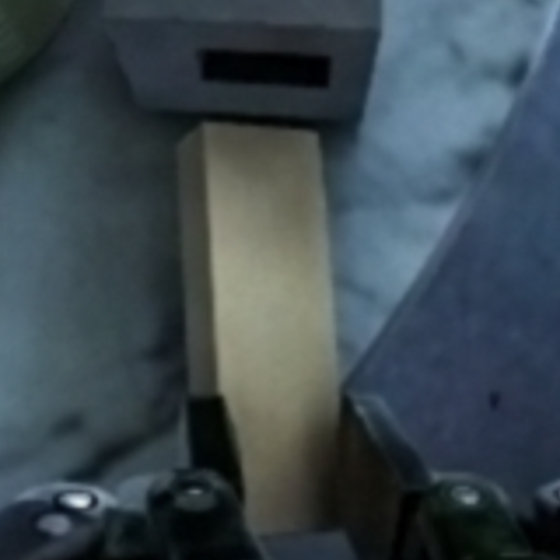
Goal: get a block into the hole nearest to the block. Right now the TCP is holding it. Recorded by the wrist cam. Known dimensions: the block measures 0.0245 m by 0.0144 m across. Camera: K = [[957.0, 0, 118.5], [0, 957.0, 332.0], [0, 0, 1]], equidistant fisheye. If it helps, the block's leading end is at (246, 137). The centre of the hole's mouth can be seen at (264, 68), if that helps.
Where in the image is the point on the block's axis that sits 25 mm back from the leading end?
(256, 263)
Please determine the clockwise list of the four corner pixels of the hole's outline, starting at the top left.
(194, 48), (332, 56), (329, 88), (201, 81)
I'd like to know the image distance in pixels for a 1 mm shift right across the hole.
5.1
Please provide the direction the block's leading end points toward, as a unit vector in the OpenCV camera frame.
[-0.04, -0.99, 0.13]
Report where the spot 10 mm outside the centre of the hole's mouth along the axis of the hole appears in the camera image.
(261, 116)
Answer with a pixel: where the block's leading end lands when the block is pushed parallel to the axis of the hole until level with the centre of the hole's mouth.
(251, 73)
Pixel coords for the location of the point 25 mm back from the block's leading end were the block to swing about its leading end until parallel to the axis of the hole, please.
(237, 262)
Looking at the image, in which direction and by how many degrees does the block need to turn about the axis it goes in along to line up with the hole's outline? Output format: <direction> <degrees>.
counterclockwise 26
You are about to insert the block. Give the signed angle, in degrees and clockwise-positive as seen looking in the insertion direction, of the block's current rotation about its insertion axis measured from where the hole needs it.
+26°
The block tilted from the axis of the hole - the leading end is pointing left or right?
Left
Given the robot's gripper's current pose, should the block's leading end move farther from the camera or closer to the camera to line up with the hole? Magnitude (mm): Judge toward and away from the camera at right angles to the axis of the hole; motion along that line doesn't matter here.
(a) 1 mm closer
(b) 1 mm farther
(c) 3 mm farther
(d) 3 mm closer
d
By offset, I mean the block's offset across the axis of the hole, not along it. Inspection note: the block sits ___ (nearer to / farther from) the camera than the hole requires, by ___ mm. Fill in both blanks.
Farther from, 3 mm
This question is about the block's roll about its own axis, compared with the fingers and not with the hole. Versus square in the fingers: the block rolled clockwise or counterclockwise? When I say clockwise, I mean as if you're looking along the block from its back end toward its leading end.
Clockwise
